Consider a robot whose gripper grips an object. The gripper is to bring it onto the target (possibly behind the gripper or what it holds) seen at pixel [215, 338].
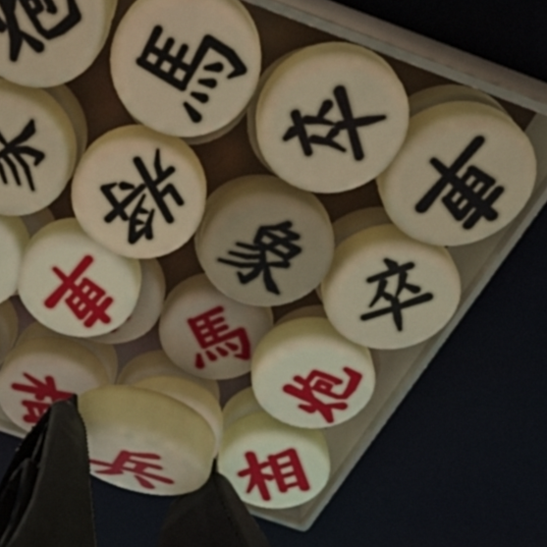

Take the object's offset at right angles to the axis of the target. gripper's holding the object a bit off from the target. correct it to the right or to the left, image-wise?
to the right
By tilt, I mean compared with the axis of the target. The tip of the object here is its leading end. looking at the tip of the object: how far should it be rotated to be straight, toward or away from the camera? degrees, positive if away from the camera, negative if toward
+21°
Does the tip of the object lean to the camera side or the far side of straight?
It leans to the camera side, by 21°.
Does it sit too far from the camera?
No.
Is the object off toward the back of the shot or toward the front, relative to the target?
Toward the front
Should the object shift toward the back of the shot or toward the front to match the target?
Toward the back
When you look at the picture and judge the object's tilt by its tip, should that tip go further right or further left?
The tip should go further left.
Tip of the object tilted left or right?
Right
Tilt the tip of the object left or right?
Left
